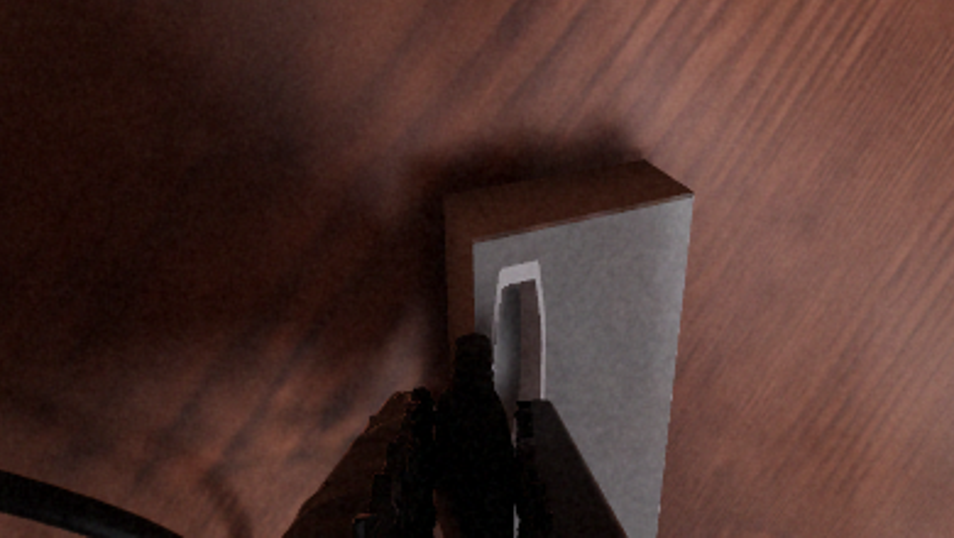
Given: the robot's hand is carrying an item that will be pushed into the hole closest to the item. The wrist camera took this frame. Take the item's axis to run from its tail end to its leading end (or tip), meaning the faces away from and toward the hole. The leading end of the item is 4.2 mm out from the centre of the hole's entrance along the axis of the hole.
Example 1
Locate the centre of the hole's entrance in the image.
[518, 391]

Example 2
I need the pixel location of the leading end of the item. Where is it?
[457, 445]

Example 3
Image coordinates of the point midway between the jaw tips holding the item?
[474, 433]

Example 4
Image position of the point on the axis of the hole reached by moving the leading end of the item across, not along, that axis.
[528, 409]

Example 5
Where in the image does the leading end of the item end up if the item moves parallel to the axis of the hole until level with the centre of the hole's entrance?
[450, 425]

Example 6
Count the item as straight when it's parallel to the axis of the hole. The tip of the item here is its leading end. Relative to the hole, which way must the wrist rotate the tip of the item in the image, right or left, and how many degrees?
Right, 4 degrees

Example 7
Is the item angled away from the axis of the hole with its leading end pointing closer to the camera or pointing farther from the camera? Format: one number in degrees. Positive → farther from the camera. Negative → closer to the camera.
10

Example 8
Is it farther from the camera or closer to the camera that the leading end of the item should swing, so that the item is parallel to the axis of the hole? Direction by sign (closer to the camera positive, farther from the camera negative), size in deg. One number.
10
